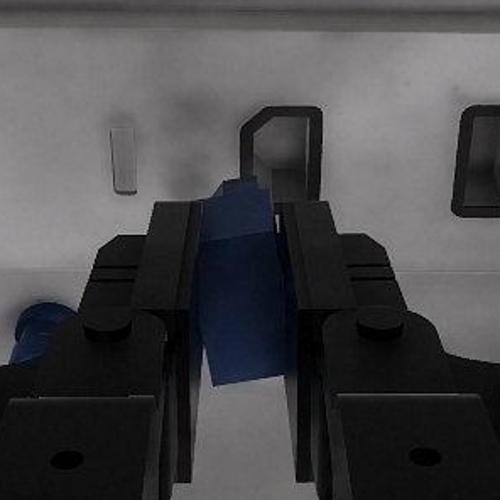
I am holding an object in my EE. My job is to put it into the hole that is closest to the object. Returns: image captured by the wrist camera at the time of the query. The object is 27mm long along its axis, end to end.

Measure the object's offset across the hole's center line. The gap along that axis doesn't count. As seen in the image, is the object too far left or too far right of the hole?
Too far left
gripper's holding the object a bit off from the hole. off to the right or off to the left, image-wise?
to the left
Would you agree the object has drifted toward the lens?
Yes
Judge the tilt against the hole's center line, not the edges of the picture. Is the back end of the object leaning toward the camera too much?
Yes
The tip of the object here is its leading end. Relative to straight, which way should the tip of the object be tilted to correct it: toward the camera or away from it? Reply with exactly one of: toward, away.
toward
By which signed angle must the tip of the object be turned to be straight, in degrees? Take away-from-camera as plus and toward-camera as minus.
-15°
